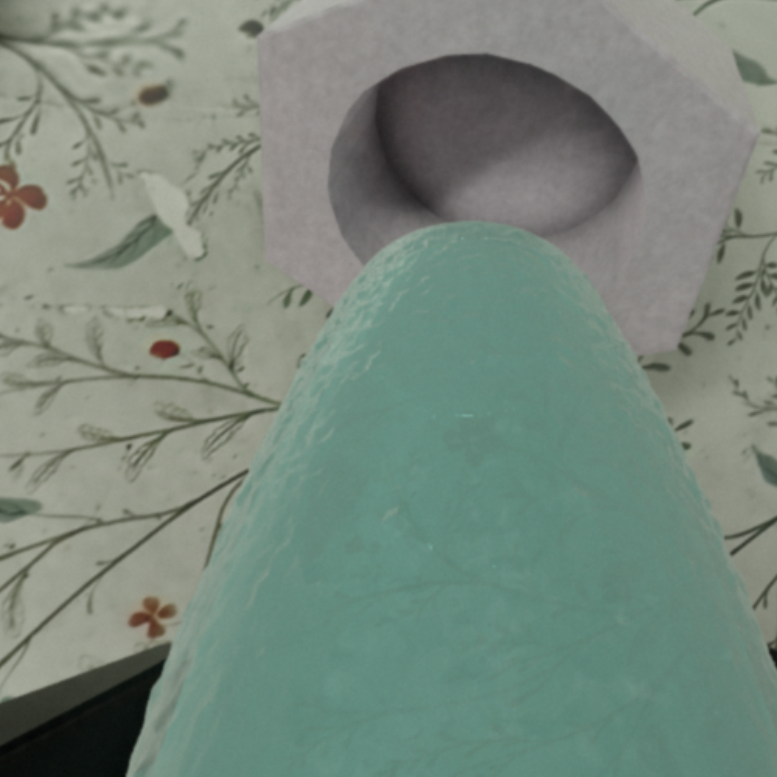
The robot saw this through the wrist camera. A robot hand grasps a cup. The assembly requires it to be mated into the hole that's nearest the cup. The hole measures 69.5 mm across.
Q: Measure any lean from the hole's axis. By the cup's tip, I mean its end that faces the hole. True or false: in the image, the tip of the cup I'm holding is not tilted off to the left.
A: False

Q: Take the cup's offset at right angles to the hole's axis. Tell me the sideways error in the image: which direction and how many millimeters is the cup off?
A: Right, 4.3 mm

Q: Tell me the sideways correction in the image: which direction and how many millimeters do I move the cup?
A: Left, 4.3 mm

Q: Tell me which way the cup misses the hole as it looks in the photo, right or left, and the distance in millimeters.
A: Right, 4.3 millimeters

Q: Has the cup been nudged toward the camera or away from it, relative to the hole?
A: Away from it

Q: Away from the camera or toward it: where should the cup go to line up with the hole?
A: Toward it

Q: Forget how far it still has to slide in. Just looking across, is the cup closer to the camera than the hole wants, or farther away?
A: farther away
